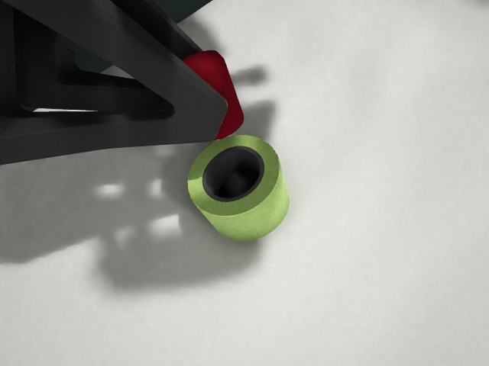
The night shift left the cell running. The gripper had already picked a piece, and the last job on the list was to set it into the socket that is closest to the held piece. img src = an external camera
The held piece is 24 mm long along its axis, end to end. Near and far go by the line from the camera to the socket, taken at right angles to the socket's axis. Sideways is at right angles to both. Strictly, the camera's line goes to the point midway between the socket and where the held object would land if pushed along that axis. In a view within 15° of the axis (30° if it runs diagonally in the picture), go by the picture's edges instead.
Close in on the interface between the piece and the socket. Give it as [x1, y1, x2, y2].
[130, 50, 340, 260]
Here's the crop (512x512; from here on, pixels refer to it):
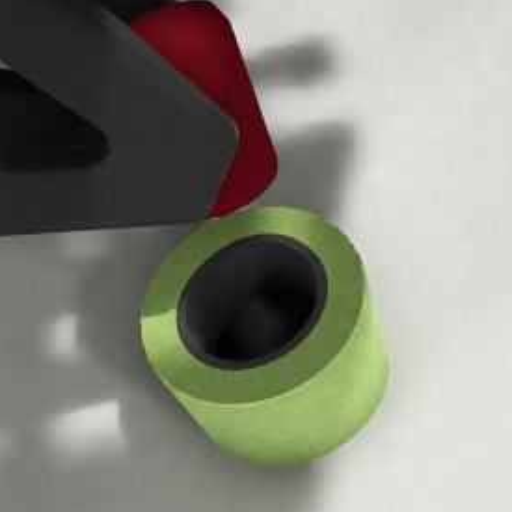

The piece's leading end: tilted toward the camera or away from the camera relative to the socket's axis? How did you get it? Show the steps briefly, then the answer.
If it were straight, the piece would be seen about 46° from end-on
It's seen about 59° from end-on
Its upper end leans 59 - 46 = 13° away from the camera, so its leading end points toward the camera
Answer: toward

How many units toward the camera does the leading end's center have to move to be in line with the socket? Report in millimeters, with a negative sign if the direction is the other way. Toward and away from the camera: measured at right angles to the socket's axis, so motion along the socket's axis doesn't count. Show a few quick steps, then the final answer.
Leading end at [220, 182], socket at [249, 298]
Gap along the axis ≈ 14.3 mm
Pushed straight in, it lands at [248, 241]
Its miss has a component of 51.2 px away from the camera
Scale that way ≈ 4.94 px/mm
Offset = 51.2 / 4.94 = 10.4 mm
Answer: 10.4

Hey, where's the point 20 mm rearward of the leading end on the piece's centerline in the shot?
[172, 55]

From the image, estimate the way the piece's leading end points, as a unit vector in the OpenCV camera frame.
[0.26, 0.70, 0.67]

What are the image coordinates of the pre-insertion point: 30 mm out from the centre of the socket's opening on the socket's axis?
[178, 166]

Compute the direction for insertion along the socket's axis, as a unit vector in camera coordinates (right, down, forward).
[0.25, 0.50, 0.83]

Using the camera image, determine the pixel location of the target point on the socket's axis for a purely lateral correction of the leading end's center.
[219, 243]

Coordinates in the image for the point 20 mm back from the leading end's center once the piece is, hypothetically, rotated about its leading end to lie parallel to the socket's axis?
[169, 77]
